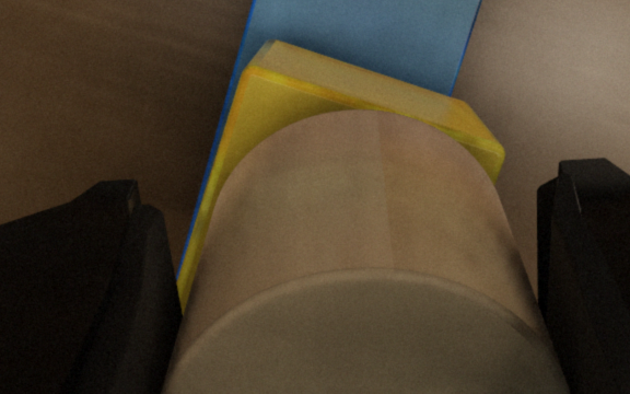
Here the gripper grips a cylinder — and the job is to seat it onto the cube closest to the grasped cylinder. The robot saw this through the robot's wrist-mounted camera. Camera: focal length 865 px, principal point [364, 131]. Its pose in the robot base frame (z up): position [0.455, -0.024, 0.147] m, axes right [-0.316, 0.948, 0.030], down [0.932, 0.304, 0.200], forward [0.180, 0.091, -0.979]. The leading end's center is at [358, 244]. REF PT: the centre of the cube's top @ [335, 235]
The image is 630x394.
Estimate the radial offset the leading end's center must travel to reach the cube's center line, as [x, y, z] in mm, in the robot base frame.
[1.0, -2.2, 0.0]
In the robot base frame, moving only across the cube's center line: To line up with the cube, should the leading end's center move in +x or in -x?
+x
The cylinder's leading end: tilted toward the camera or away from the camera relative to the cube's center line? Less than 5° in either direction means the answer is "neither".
toward
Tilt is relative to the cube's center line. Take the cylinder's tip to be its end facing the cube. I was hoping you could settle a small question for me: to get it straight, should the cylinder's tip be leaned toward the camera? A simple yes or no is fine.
No
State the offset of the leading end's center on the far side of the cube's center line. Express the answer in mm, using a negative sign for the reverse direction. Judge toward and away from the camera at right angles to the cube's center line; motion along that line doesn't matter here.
0
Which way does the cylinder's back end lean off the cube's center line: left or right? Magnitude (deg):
0°
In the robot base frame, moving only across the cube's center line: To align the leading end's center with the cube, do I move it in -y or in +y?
-y
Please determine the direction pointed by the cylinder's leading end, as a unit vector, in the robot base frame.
[-0.17, -0.06, -0.98]
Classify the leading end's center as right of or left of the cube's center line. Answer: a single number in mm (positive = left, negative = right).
-2
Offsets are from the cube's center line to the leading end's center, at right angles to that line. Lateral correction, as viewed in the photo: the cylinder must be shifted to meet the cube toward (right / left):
Left
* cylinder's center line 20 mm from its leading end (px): [363, 368]
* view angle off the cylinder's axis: 29°
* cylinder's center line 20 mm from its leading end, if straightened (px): [364, 327]
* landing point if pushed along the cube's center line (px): [357, 233]
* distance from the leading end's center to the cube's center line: 2 mm
